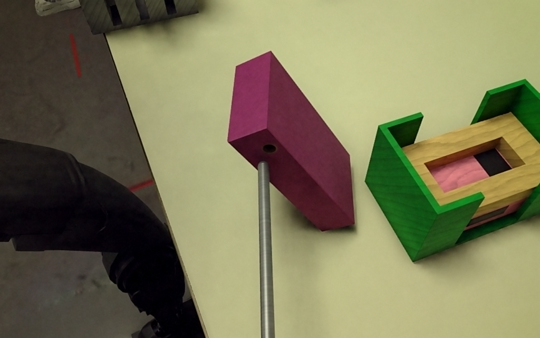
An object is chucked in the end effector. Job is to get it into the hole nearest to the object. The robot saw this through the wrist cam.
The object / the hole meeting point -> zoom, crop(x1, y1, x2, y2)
crop(200, 120, 300, 220)
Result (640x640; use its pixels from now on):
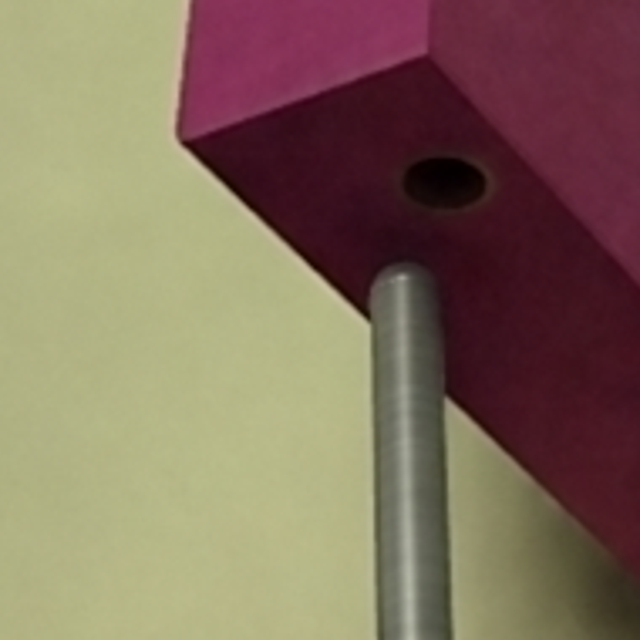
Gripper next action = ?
Swing the object's tail end 4° left and 2° farther from the camera, pivoting on its leading end. Shift the object 2.1 mm right and 6.9 mm closer to the camera. Then slide it straight in.
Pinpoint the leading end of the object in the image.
[404, 269]
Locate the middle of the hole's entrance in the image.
[444, 183]
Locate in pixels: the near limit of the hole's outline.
[445, 157]
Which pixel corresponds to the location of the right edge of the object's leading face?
[438, 269]
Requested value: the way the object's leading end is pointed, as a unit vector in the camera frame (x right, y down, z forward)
[-0.03, -0.79, 0.61]
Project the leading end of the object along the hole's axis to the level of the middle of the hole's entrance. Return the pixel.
[406, 249]
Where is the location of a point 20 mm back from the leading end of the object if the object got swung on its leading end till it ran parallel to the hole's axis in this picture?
[388, 548]
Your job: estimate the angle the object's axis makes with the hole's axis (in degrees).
4°
